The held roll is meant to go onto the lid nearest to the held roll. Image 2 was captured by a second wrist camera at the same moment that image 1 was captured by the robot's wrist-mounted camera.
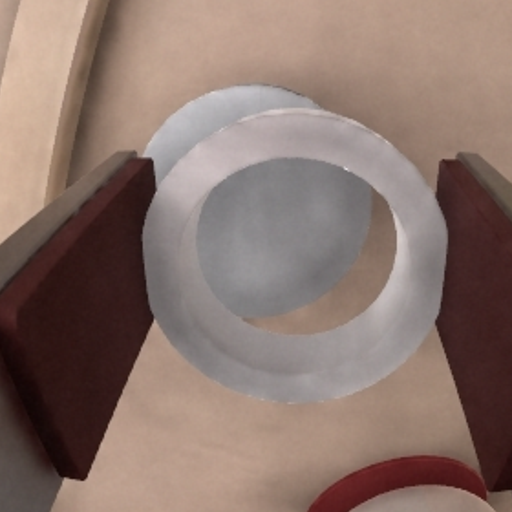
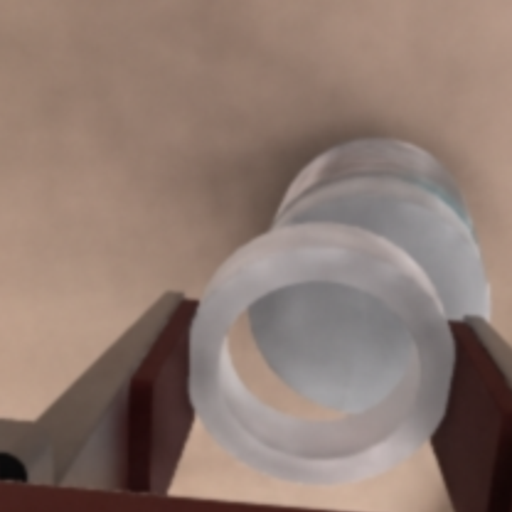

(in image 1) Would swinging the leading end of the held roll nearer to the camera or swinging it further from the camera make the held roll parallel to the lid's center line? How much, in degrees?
0 degrees

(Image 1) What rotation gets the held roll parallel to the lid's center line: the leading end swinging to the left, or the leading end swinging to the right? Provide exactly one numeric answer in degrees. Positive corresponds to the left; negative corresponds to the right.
4

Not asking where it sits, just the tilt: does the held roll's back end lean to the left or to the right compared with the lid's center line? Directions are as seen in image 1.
left

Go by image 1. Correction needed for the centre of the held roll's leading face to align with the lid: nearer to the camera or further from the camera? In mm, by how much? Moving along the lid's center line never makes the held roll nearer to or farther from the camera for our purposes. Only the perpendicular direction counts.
nearer, 1.5 mm

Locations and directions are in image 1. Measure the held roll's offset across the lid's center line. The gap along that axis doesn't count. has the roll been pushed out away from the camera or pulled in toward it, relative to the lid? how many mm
pushed out away from the camera, 1.5 mm

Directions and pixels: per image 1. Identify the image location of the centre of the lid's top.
(251, 210)

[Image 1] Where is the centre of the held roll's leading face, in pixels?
(296, 245)

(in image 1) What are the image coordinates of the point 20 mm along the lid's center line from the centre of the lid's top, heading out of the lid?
(247, 243)

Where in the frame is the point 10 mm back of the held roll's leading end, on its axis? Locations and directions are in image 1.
(294, 268)

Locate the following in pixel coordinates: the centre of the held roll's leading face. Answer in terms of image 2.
(319, 340)

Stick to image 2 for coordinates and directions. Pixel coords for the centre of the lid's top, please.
(365, 313)

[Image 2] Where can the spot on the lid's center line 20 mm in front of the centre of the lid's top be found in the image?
(361, 359)

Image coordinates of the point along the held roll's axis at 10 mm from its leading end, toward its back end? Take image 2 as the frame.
(318, 367)

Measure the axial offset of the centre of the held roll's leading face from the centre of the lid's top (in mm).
17.6 mm

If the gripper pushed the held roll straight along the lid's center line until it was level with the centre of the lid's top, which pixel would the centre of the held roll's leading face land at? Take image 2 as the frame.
(326, 302)

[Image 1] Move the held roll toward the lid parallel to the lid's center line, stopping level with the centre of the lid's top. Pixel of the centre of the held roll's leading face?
(291, 216)

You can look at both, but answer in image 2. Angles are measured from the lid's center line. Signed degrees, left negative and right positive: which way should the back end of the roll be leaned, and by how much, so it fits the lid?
-4°

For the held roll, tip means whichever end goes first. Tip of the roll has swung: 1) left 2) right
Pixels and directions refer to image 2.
1
